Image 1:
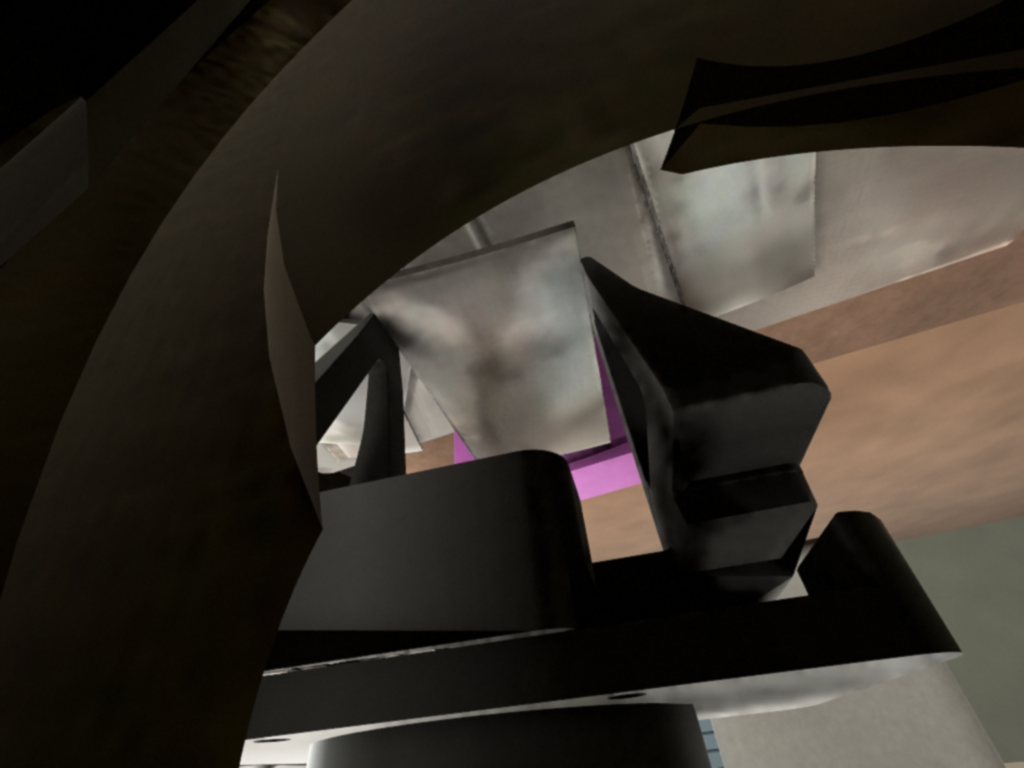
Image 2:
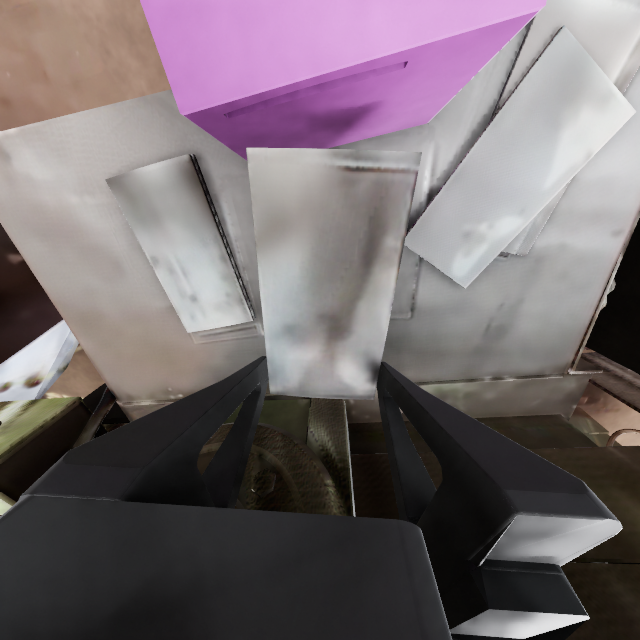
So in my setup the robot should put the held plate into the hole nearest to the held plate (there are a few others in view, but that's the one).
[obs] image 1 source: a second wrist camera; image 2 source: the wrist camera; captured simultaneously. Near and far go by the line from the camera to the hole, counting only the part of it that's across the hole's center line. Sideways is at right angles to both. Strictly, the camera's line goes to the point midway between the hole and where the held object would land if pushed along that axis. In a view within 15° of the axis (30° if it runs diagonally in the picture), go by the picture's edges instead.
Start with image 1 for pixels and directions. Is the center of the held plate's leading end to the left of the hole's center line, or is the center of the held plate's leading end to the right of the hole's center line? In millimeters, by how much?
left, 5.7 mm
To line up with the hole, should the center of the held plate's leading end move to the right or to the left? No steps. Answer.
right
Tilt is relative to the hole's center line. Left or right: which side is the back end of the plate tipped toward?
Right
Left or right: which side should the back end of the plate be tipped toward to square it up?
Left
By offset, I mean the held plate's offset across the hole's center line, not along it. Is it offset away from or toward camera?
Toward
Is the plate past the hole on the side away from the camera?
No
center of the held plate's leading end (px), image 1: [544, 454]
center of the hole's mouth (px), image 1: [566, 459]
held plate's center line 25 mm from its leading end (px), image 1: [533, 426]
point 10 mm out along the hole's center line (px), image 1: [558, 451]
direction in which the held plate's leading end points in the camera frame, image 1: [0.25, 0.58, 0.78]
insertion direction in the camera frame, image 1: [0.45, 0.50, 0.74]
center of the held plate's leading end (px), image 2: [333, 150]
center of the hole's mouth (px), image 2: [311, 90]
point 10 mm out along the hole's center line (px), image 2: [317, 128]
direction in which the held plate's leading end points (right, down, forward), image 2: [0.03, -0.90, -0.44]
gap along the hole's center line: 18.0 mm
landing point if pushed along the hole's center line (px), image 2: [323, 79]
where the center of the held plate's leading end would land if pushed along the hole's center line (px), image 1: [559, 469]
